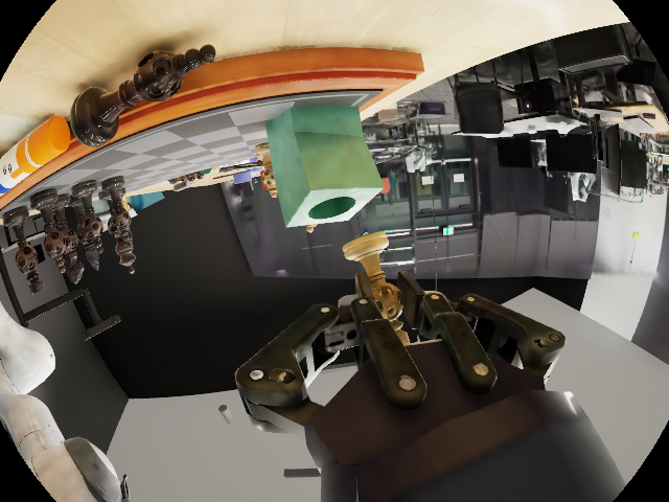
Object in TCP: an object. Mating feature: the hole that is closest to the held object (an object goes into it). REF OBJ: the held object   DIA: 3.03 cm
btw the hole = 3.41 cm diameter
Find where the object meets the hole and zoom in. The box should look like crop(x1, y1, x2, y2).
crop(250, 130, 490, 370)
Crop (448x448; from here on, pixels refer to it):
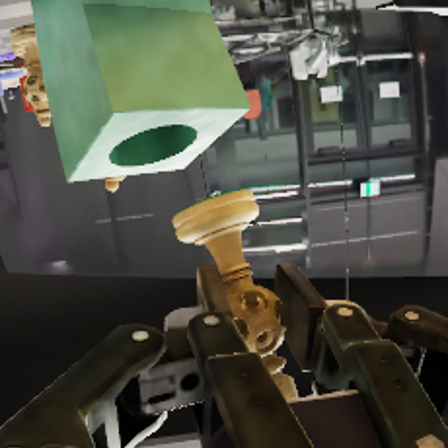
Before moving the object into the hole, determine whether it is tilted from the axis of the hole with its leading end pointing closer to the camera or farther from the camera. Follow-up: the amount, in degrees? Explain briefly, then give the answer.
If it were straight, the object would be seen about 77° from end-on
It's seen about 80° from end-on
Its back end leans 80 - 77 = 3° farther from the camera, so its leading end points closer to the camera
Answer: closer, 3°
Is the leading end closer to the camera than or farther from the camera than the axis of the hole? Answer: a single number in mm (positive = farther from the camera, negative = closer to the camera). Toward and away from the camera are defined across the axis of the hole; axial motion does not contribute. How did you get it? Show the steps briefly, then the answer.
Leading end at (211, 202), hole at (153, 147)
Gap along the axis ≈ 26.9 mm
Pushed straight in, it lands at (188, 134)
Its miss has a component of 0.9 px closer to the camera
Scale that way ≈ 0.99 px/mm
Offset = 0.9 / 0.99 = 0.9 mm
Answer: -0.9
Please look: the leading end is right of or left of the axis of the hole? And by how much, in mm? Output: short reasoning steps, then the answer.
Leading end at (211, 202), hole at (153, 147)
Gap along the axis ≈ 26.9 mm
Pushed straight in, it lands at (188, 134)
Its miss has a component of 37.1 px right
Scale that way ≈ 2.73 px/mm
Offset = 37.1 / 2.73 = 13.6 mm
Answer: right, 13.6 mm
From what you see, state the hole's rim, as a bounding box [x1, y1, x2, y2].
[108, 124, 197, 166]
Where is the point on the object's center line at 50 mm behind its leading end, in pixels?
(256, 339)
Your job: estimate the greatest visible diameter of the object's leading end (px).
84 px
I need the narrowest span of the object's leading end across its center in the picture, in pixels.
14 px
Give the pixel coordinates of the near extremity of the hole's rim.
(146, 130)
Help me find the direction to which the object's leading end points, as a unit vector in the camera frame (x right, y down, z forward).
[-0.30, -0.94, 0.16]
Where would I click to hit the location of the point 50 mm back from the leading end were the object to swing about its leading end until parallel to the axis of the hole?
(255, 340)
